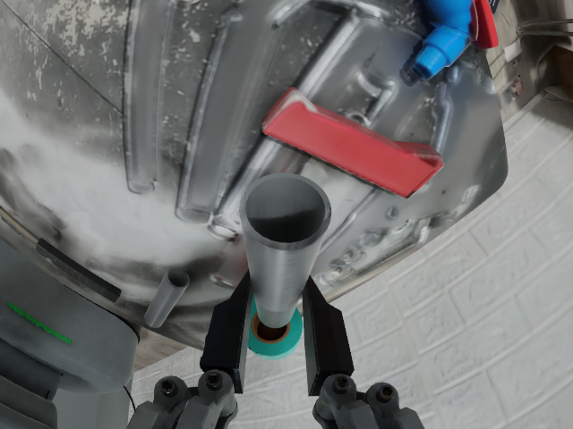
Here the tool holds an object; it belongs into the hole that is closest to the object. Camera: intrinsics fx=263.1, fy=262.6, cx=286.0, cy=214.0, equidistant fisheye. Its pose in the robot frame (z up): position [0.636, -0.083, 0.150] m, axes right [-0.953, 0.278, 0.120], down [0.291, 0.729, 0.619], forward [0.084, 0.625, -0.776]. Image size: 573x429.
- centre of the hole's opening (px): (270, 324)
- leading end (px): (275, 311)
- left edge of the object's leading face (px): (257, 310)
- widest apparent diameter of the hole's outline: 33 px
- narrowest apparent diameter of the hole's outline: 31 px
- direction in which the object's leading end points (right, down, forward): [-0.06, 0.55, 0.83]
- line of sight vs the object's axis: 12°
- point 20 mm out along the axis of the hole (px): (268, 318)

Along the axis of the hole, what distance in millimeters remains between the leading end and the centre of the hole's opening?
Can't tell exactly from nearly end-on: roughly 11 to 33 mm. A side view would help.
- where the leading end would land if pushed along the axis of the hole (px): (276, 318)

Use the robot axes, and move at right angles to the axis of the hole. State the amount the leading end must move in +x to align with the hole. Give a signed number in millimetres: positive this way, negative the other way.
+5.1

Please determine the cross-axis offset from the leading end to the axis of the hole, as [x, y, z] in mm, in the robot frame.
[5.1, -0.2, 4.3]

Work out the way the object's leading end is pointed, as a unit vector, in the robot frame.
[0.29, 0.90, -0.31]

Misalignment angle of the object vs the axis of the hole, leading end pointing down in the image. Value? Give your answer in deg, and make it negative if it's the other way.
-4

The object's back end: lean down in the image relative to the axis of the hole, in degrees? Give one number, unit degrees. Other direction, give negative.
+4

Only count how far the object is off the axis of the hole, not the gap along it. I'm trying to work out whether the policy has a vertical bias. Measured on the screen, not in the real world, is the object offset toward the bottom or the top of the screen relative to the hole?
Top

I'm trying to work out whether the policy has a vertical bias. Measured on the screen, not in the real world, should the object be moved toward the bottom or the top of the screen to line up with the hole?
Bottom
